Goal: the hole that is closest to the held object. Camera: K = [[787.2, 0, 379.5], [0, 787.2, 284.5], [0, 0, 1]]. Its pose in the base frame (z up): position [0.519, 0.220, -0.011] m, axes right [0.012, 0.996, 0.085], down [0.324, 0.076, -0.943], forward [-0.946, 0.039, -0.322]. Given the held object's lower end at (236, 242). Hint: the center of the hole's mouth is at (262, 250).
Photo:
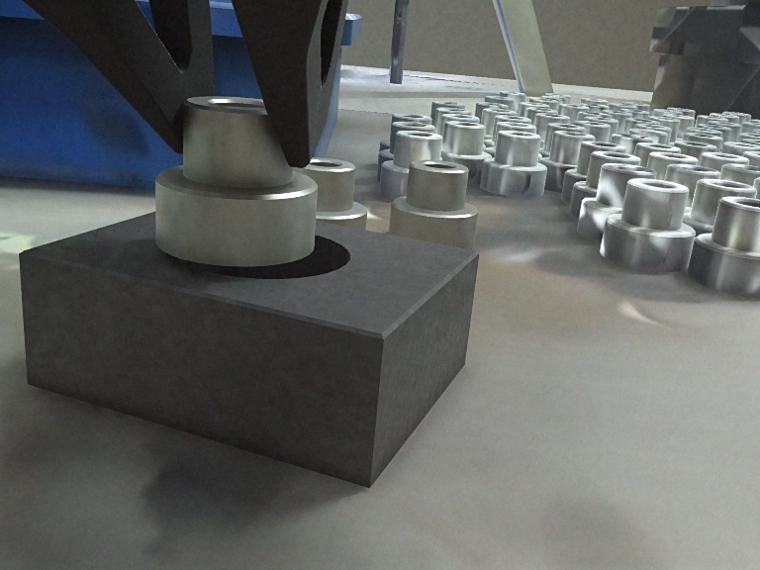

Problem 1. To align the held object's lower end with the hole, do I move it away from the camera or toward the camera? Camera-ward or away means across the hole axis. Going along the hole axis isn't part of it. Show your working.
Leading end at (236, 242), hole at (262, 250)
Gap along the axis ≈ 2.0 mm
Pushed straight in, it lands at (236, 252)
Its miss has a component of 3.1 px toward the camera
Scale that way ≈ 1.52 px/mm
Offset = 3.1 / 1.52 = 2.0 mm
Answer: away
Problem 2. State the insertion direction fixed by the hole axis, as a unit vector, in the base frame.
[0.00, 0.00, -1.00]
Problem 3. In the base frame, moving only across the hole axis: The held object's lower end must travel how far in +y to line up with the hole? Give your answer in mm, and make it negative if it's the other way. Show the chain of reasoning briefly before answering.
Move right ≈ 5.0 mm, along [-0.13, 0.99, 0.00]
Move away from the camera ≈ 2.0 mm, along [-0.99, -0.13, 0.00]
y: 5.0 × 0.99 + 2.0 × -0.13 = 4.7 mm
Answer: +4.7
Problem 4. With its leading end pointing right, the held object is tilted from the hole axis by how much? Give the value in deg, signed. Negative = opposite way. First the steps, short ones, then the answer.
Leading end at (236, 242)
20 mm back along its center line: (239, 136)
If it were straight, that would be at (239, 136)
The difference has a component of 0.0 px right
At about 5.61 px/mm, that's 0.0 / 5.61 = 0.0 mm
Its tail end leans asin(0.0 / 20) = 0° that way
Answer: 0
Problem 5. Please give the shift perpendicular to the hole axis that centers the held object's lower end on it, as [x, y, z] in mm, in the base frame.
[-2.7, 4.7, 0.0]
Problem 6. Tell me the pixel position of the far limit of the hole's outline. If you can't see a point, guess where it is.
(262, 227)
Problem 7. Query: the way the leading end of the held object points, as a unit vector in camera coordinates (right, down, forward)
[-0.08, 0.94, 0.32]
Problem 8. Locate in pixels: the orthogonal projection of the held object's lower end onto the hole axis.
(263, 240)
